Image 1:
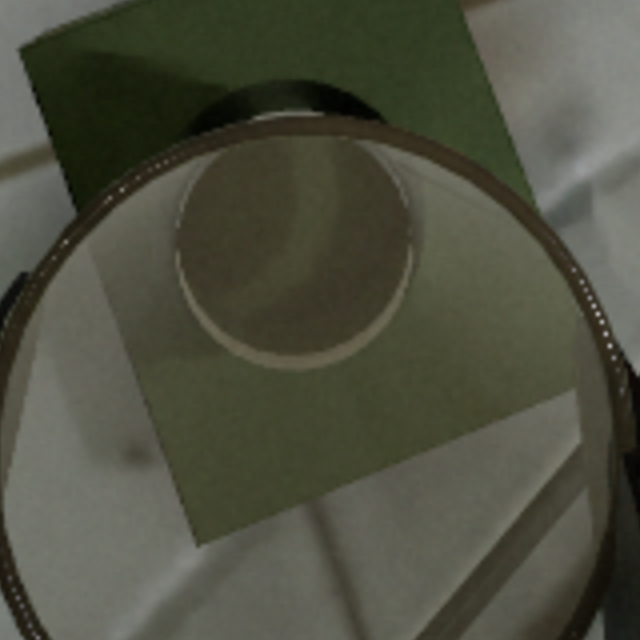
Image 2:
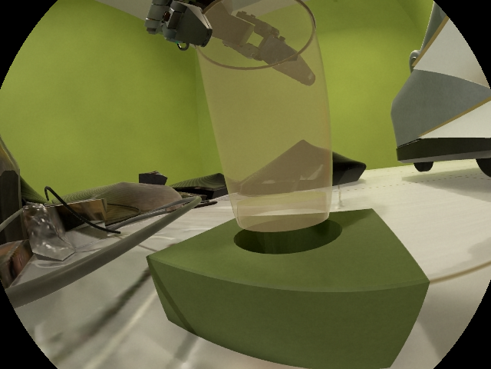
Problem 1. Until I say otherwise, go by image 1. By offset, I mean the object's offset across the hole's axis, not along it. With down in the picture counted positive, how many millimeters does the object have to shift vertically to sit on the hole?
-1.0 mm
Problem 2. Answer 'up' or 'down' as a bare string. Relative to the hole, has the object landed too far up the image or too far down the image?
down
